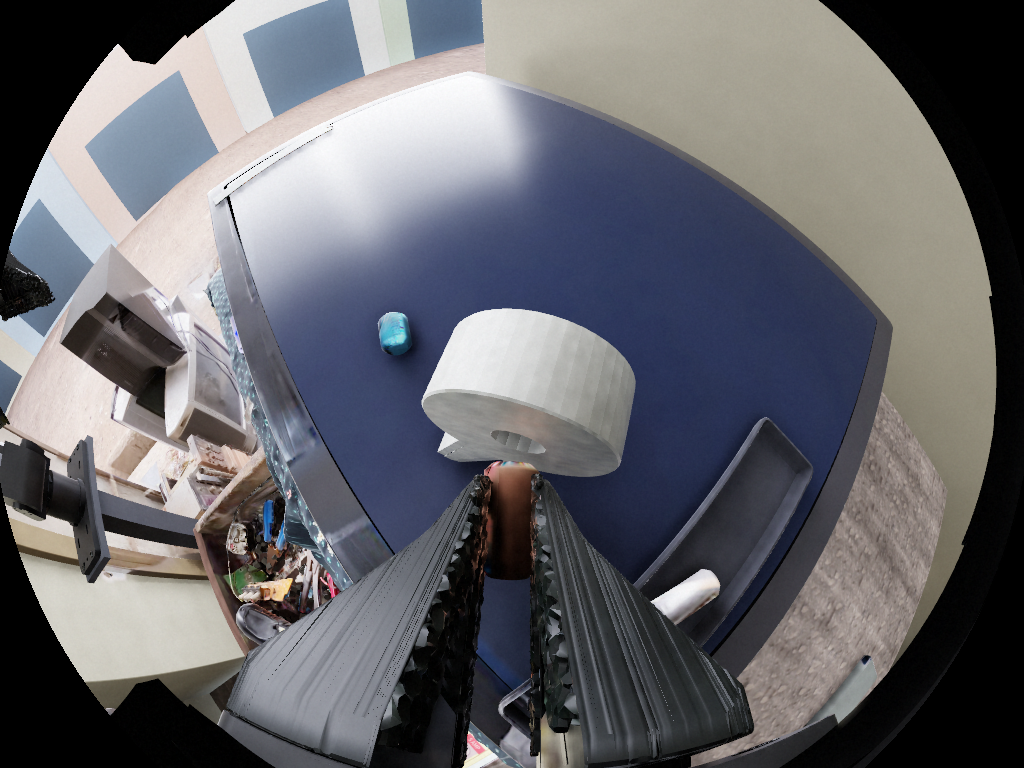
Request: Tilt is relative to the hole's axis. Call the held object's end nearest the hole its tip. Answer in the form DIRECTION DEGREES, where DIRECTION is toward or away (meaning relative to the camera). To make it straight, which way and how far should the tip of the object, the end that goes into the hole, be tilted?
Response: away 3

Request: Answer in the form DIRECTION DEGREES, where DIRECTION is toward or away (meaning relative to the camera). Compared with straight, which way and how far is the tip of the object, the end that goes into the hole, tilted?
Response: toward 3

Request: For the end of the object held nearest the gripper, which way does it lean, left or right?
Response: right

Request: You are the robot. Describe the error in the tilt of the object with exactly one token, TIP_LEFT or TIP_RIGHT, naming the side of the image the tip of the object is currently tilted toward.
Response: TIP_LEFT

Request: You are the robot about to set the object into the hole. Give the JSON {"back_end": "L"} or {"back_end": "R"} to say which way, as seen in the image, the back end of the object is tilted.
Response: {"back_end": "R"}
